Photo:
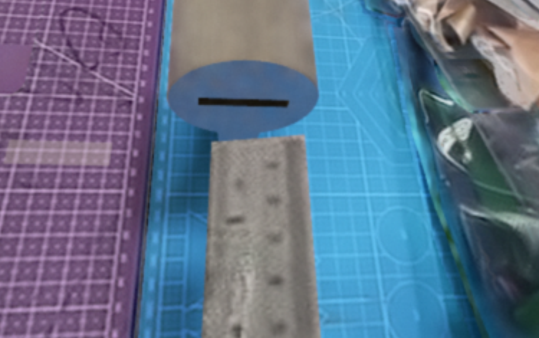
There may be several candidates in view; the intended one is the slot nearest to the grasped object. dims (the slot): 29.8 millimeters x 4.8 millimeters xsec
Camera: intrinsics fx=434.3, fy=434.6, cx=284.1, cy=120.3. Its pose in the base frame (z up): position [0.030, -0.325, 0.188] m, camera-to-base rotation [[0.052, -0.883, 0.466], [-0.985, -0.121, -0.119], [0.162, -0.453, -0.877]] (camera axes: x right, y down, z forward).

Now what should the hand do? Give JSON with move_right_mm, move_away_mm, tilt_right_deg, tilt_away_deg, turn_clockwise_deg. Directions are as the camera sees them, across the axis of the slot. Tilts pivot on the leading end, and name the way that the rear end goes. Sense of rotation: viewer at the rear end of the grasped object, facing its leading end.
{"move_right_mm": -3.9, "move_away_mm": 14.8, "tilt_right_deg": 1, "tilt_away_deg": 5, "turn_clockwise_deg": 14}
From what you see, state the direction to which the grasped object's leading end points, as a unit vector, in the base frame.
[0.99, 0.08, -0.09]
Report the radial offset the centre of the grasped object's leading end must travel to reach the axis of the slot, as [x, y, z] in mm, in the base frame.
[-0.3, 2.3, -15.1]
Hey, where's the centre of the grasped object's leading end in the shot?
(258, 139)
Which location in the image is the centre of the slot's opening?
(244, 102)
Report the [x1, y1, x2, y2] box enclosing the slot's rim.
[198, 97, 289, 107]
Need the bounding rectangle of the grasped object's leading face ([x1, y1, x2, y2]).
[211, 134, 305, 144]
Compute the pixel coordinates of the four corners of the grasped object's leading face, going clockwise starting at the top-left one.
(211, 142), (304, 134), (305, 136), (212, 144)
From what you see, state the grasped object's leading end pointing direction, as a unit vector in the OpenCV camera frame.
[-0.04, -0.85, 0.53]
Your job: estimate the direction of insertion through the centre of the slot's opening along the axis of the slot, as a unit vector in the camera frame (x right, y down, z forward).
[-0.06, -0.89, 0.45]
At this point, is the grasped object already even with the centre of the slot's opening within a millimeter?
no
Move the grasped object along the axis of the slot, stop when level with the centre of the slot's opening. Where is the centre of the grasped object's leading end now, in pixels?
(255, 78)
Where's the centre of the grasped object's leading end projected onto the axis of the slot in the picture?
(245, 159)
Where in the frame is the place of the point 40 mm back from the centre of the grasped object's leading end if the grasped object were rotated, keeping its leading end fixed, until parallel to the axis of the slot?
(263, 292)
